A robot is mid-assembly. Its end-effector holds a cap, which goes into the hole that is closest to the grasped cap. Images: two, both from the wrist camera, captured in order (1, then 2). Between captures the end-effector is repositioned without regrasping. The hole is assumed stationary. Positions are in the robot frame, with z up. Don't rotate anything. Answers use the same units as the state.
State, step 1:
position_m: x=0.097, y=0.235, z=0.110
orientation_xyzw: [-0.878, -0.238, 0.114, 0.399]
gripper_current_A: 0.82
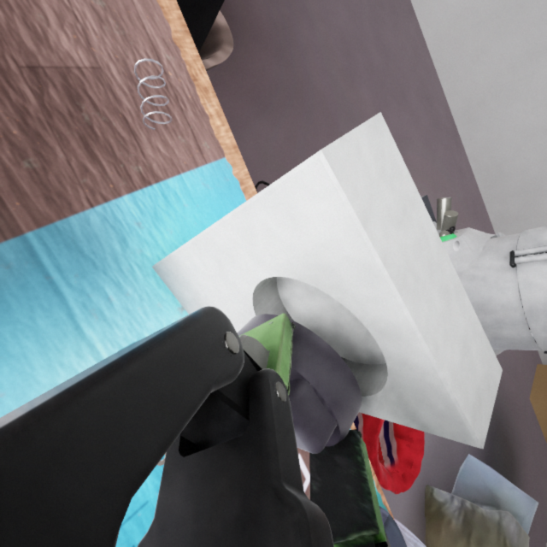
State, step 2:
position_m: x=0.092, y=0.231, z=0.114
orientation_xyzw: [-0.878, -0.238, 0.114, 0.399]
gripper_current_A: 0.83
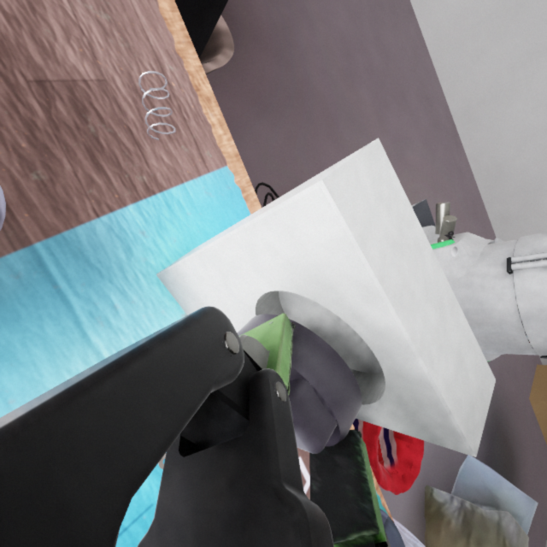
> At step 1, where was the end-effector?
x=0.097, y=0.235, z=0.110

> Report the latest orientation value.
[-0.878, -0.238, 0.114, 0.399]
